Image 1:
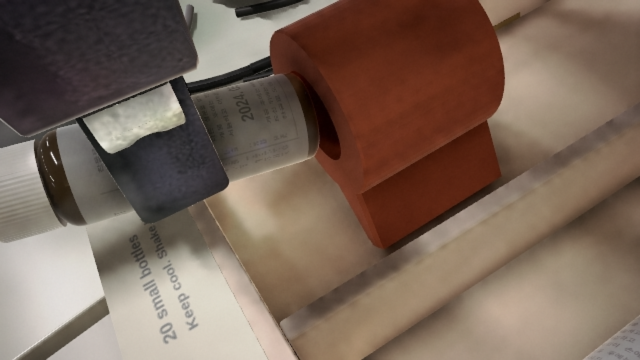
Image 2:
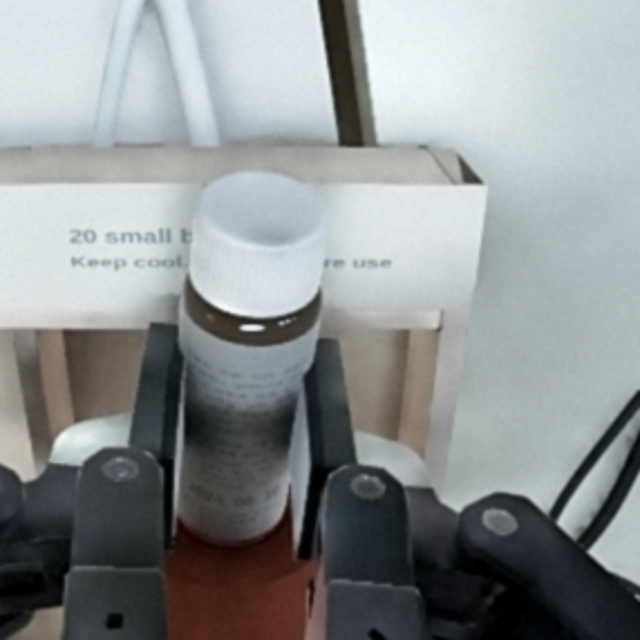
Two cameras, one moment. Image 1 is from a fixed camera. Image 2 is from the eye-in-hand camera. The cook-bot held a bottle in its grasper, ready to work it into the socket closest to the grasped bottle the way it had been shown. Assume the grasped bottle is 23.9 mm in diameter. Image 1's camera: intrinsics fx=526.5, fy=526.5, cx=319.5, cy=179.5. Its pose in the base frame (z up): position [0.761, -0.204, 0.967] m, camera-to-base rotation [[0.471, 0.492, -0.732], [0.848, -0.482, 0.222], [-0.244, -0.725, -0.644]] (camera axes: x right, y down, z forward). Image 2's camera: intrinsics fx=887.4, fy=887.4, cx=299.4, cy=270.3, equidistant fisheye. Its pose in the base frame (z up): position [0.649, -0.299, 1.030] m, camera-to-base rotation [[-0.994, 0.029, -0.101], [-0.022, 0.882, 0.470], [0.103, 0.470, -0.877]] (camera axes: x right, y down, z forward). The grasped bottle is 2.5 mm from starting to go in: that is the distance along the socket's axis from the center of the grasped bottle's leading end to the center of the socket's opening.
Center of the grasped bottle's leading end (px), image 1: (304, 114)
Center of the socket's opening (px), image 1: (313, 116)
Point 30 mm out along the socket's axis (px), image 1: (216, 168)
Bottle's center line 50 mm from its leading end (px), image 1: (113, 166)
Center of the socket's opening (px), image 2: (229, 505)
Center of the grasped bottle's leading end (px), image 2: (228, 503)
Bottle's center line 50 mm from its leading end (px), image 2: (247, 336)
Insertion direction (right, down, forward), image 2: [-0.02, 0.88, 0.47]
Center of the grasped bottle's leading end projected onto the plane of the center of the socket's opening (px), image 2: (229, 512)
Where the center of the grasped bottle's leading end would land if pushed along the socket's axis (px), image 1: (312, 110)

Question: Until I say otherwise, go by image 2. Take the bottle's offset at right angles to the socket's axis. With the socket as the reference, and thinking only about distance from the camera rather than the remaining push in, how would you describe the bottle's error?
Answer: Closer to the camera than the target

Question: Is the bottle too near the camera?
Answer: Yes

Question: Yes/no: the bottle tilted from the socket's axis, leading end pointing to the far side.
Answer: Yes

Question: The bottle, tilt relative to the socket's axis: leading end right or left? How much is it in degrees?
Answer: Left, 4.8 deg

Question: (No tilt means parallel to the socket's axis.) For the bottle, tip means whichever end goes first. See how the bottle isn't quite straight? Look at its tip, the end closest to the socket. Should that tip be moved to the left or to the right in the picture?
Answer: Right

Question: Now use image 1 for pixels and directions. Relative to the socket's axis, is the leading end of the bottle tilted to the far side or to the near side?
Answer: Far side

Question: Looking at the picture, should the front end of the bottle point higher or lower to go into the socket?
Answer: higher

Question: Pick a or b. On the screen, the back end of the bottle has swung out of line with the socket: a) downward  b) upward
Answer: b
